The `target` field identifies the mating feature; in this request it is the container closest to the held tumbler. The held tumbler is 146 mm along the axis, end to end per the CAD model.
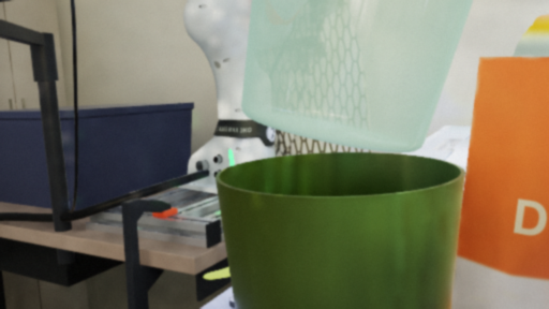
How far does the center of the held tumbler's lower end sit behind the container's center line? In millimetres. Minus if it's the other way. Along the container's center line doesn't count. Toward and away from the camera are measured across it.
-12.4
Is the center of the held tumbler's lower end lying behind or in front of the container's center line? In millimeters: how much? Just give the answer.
in front, 12.4 mm
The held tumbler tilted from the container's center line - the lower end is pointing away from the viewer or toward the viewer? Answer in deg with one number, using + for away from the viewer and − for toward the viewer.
+1
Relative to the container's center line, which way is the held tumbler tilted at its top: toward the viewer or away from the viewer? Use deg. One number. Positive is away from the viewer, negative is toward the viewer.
-1
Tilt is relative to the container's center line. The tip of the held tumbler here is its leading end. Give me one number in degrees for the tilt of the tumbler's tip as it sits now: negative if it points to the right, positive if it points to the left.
+14°
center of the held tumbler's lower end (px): [329, 131]
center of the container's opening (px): [336, 170]
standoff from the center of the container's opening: 14.0 mm
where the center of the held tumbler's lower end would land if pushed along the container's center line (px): [330, 177]
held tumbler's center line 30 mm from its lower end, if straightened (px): [326, 26]
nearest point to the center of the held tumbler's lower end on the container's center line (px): [334, 126]
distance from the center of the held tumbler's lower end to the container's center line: 12.5 mm
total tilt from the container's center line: 14°
